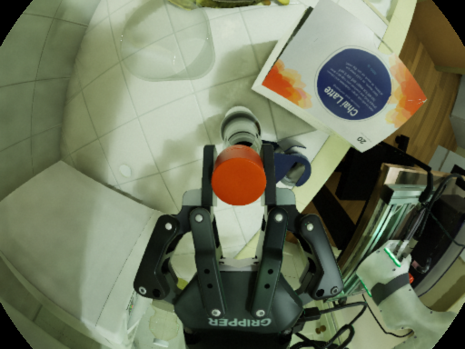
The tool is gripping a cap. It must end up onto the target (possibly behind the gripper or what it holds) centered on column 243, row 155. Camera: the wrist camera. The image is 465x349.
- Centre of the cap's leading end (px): (238, 167)
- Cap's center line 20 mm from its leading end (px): (238, 182)
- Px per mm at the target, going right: 1.4
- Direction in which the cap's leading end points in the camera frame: [0.03, -0.46, 0.89]
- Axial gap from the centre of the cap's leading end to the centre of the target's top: 7.5 mm

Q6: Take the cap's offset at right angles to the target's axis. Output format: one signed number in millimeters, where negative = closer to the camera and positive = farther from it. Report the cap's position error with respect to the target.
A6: 5.1

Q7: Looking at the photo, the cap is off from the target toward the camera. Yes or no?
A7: No

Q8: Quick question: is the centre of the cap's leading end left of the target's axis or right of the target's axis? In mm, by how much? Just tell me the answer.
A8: Left, 4.1 mm
